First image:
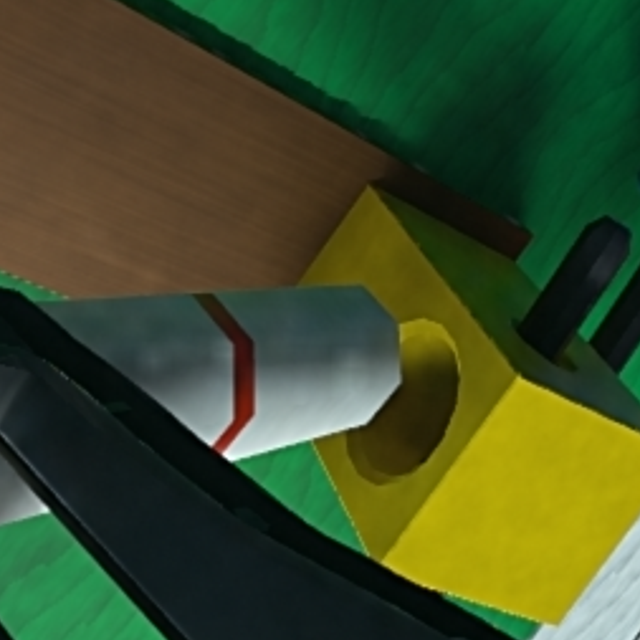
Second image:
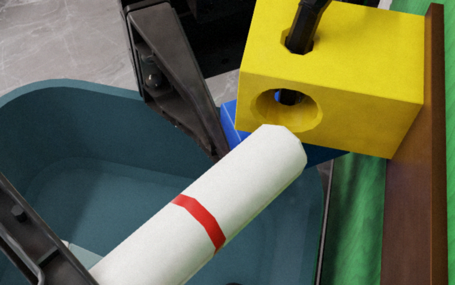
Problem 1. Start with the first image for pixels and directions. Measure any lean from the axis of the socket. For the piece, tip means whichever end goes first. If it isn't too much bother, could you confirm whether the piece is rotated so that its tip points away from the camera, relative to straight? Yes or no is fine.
Yes

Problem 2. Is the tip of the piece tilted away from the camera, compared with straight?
Yes

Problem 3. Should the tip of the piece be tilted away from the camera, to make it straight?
No

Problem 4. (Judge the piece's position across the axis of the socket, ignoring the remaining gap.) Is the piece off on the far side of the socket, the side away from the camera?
Yes

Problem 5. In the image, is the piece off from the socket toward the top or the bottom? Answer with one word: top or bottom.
top

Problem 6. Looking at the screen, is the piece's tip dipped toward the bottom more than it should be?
No

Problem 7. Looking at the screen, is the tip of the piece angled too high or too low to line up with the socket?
Too high
